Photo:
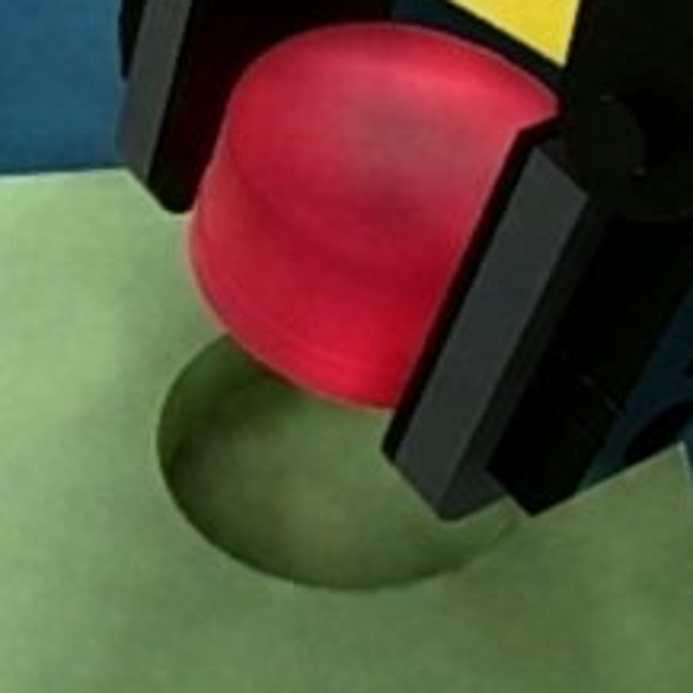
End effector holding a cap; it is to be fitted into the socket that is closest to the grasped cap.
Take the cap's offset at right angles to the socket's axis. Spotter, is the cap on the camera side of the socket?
No
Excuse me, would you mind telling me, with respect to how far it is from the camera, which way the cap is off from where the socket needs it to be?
Too far from the camera
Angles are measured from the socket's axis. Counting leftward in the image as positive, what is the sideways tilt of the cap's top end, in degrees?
-14°
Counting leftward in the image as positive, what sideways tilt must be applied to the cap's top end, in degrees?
14°
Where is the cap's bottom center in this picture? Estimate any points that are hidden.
x=369, y=269
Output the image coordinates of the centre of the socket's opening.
x=342, y=438
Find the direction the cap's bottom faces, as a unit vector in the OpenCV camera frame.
[-0.11, 0.72, 0.69]
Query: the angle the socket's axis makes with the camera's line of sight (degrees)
40
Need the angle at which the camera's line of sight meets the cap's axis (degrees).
47
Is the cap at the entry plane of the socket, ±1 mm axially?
no
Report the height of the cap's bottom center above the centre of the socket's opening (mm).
17.6
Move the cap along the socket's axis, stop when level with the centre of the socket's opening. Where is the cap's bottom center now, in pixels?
x=365, y=408
